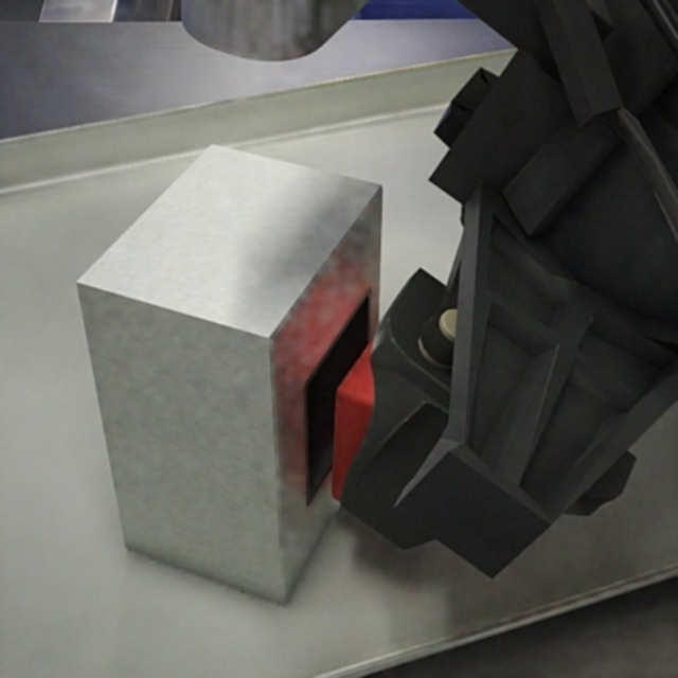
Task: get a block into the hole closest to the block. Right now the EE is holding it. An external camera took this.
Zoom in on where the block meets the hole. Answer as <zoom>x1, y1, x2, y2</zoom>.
<zoom>200, 230, 550, 580</zoom>
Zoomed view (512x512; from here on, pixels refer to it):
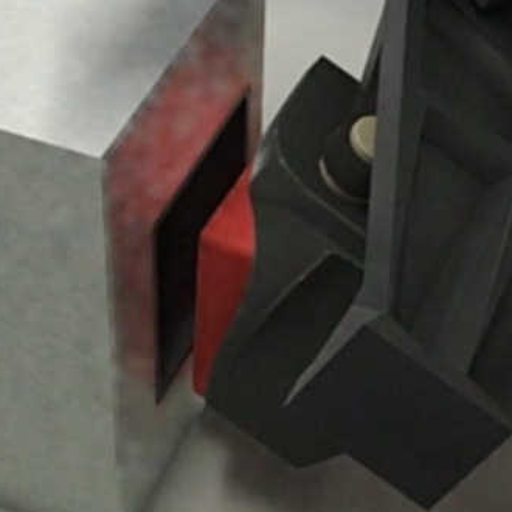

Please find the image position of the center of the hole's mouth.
(203, 244)

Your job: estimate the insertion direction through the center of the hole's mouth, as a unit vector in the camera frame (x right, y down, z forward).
[-0.92, -0.26, 0.30]

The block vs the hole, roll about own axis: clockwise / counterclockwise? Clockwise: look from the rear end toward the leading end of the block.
Clockwise

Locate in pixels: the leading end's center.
(235, 253)

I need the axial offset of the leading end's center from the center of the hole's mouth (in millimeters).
2.8 mm

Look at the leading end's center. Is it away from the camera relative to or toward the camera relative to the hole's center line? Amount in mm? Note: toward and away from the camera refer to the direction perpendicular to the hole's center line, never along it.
Away, 10.7 mm

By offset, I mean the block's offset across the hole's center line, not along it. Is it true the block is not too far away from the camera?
No

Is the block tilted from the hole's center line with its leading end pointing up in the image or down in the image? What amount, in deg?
Up, 2°

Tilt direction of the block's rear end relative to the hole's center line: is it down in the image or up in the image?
Down

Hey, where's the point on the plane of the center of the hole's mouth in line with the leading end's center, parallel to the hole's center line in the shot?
(220, 248)
